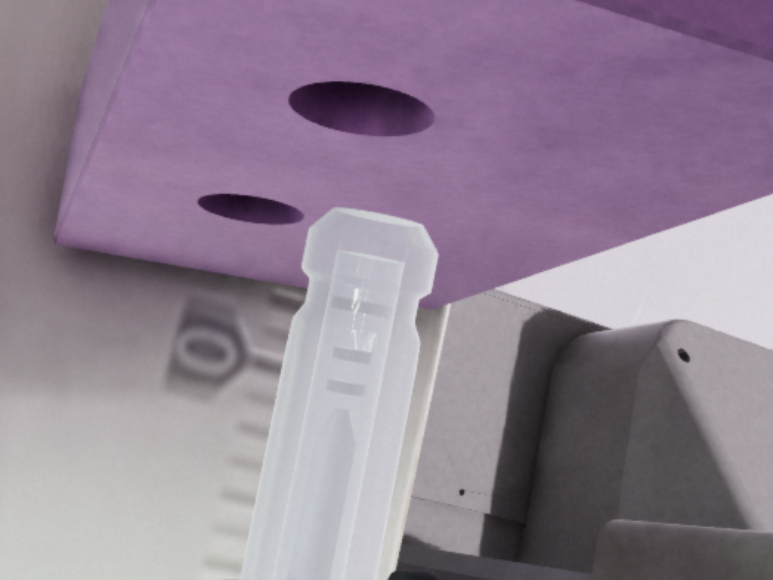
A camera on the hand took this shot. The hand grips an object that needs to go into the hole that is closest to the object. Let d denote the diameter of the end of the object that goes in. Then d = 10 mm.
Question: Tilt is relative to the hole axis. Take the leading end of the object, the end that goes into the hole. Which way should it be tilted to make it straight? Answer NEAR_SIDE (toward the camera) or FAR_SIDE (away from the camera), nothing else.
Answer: FAR_SIDE
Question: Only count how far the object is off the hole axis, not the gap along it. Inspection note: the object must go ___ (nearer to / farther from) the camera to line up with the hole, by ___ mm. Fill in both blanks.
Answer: Farther from, 5.8 mm
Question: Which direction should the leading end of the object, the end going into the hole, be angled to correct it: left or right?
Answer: left
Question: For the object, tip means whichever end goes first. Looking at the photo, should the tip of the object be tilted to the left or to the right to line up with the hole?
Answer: To the left.
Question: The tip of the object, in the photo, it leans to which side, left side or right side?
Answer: right
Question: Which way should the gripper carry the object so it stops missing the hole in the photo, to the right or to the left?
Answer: It should carry it to the left.
